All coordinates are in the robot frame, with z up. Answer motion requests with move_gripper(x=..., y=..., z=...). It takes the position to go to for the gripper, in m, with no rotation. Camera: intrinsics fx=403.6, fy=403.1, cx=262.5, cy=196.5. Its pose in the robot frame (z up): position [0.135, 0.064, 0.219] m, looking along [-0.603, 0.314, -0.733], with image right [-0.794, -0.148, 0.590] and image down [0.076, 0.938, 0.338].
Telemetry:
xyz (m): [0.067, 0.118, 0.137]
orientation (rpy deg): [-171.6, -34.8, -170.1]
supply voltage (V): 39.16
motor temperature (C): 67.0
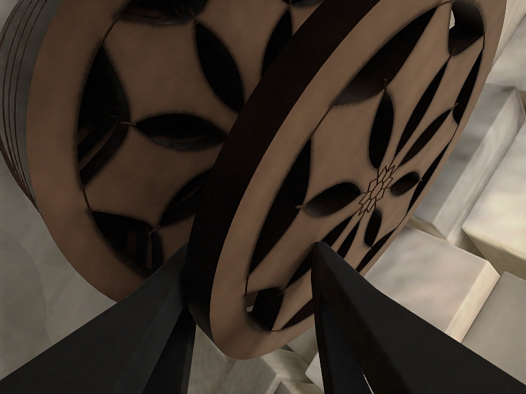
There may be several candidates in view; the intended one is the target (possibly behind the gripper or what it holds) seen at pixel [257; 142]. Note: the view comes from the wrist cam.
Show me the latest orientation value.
[-171.6, -34.8, -170.1]

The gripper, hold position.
move_gripper(x=0.067, y=0.118, z=0.137)

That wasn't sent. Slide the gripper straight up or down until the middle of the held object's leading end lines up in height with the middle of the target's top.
move_gripper(x=0.067, y=0.118, z=0.113)
